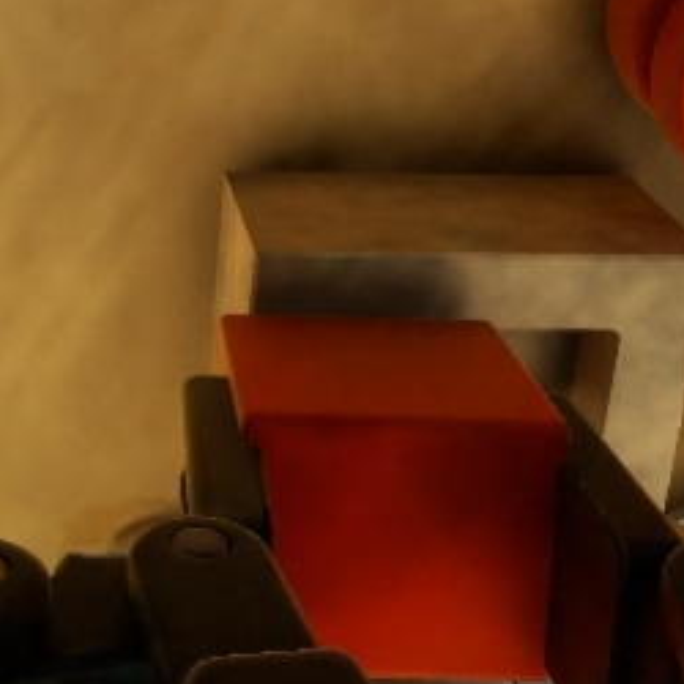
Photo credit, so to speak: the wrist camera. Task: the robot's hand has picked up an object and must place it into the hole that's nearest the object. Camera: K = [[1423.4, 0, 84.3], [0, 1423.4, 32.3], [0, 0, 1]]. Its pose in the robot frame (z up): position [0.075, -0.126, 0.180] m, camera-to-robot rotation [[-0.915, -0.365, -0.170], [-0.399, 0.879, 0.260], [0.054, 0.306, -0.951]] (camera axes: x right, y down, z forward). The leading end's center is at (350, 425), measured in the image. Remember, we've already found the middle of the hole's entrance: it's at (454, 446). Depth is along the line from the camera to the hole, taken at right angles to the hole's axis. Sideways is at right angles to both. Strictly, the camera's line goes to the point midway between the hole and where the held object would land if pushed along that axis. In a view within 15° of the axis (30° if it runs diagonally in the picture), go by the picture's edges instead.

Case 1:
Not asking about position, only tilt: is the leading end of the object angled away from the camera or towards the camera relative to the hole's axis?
Away
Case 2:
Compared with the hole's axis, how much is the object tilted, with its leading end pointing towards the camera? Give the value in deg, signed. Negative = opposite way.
-12
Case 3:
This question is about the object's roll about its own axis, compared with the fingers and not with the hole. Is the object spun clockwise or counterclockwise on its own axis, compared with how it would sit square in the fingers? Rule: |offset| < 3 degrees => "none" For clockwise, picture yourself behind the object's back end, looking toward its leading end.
none
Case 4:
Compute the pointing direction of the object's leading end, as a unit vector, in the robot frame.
[-0.15, 0.14, -0.98]
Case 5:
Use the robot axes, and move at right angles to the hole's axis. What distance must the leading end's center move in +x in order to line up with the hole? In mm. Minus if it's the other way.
-16
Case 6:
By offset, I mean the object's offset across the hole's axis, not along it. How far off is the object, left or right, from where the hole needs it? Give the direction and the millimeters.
11 mm left
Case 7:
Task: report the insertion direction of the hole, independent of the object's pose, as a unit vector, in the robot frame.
[0.00, 0.00, -1.00]
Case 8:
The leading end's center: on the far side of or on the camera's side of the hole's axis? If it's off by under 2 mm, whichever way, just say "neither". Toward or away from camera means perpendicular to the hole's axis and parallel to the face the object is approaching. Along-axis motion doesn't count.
Camera's side
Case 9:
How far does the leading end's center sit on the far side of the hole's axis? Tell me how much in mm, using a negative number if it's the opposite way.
-12
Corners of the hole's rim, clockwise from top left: (316, 327), (621, 329), (582, 558), (293, 559)
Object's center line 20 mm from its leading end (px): (378, 498)
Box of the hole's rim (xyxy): [293, 327, 621, 559]
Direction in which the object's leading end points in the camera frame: [0.03, -0.13, 0.99]
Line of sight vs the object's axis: 24 degrees
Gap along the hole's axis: 4 mm
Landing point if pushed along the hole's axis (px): (342, 405)
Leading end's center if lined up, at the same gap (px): (464, 467)
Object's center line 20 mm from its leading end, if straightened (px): (392, 528)
